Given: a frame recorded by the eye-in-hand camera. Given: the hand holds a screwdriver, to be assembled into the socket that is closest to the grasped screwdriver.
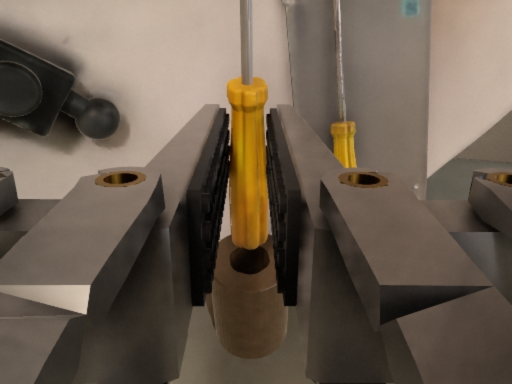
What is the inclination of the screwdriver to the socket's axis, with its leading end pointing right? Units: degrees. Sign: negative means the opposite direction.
0

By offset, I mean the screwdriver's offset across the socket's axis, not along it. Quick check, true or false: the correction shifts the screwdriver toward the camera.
False

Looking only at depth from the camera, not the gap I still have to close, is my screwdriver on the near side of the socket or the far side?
It's on the near side.

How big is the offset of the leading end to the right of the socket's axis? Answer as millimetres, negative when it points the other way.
0.1

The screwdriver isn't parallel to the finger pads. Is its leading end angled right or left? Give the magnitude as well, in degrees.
Right, 1°
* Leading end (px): (249, 239)
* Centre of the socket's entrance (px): (249, 258)
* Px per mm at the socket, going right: 2.7
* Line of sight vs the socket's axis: 43°
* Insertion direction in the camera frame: [0.01, 0.78, 0.62]

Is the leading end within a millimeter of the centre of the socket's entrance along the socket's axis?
No
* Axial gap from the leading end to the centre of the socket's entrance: 13.4 mm
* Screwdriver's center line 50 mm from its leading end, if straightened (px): (245, 111)
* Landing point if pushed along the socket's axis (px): (249, 266)
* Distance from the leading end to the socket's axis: 3.5 mm
